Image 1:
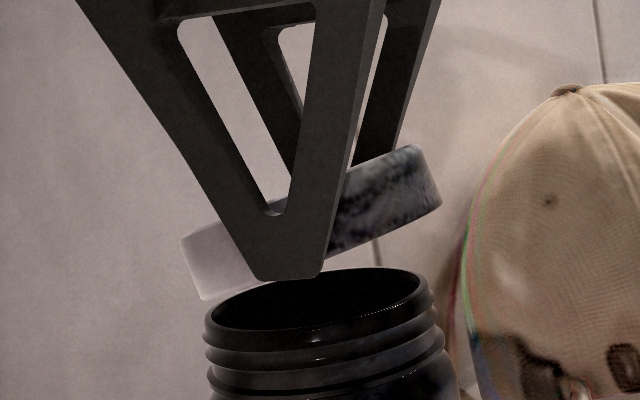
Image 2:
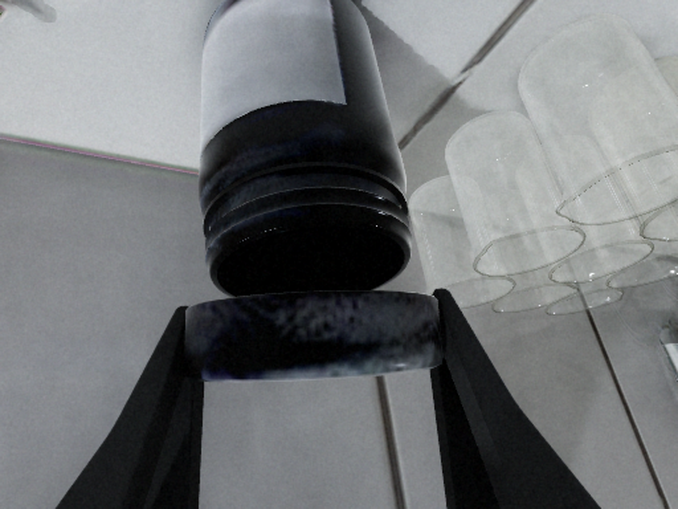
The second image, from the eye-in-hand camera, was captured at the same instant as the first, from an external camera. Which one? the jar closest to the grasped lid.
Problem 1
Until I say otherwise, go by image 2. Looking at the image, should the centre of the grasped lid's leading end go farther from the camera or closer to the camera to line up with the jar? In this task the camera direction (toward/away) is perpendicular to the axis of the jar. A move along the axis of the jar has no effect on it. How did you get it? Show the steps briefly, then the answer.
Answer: Image 2: leading end at [313, 306], jar at [312, 273]
Image 1: leading end at [322, 251], jar at [315, 296]
Let g be the gap along the axis, d the offset away from image 2's camera, and s the offset to the right in image 2
s ≈ -0.7 mm
In image 2 it looks 8.8 mm out along the axis: 0.92 g + 0.4 d = 8.8
In image 1 it looks 3.7 mm across the axis (right is positive): -0.96 d - 0.29 s = 3.7
Solving: g = 11.1 mm, d = -3.6 mm
Final answer: farther
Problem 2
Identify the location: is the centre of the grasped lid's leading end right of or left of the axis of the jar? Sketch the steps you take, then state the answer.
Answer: Leading end at [313, 306], jar at [312, 273]
Gap along the axis ≈ 11.2 mm
Pushed straight on, it lands at [309, 268]
Its miss has a component of 2.5 px left
Scale that way ≈ 3.51 px/mm
Offset = 2.5 / 3.51 = 0.7 mm
Final answer: left
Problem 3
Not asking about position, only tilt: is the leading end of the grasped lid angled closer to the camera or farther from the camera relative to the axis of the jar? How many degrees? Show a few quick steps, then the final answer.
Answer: If it were straight, the grasped lid would be seen about 71° from end-on
It's seen about 85° from end-on
Its rear end leans 85 - 71 = 14° farther from the camera, so its leading end points closer to the camera
Final answer: closer, 14°
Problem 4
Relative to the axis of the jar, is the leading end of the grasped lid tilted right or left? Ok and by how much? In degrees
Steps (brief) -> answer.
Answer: Leading end at [313, 306]
10 mm back along its center line: [315, 344]
If it were straight, that would be at [317, 342]
The difference has a component of 2.8 px left
At about 3.83 px/mm, that's 2.8 / 3.83 = 0.7 mm
Its rear end leans asin(0.7 / 10) = 4° that way, so its leading end points right
Final answer: right, 4°
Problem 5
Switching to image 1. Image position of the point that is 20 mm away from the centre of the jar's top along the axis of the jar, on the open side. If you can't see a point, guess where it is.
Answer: [301, 219]
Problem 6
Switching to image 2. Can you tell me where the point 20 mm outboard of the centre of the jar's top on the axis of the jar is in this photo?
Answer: [320, 341]
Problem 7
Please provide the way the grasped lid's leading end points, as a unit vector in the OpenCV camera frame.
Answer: [-0.05, -0.98, 0.21]
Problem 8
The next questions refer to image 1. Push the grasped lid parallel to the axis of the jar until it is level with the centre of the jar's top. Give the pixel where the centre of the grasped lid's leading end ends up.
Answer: [330, 294]
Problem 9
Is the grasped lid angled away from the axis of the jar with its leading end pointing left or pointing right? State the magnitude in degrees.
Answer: right, 12°
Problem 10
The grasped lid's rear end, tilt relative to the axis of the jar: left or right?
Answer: left
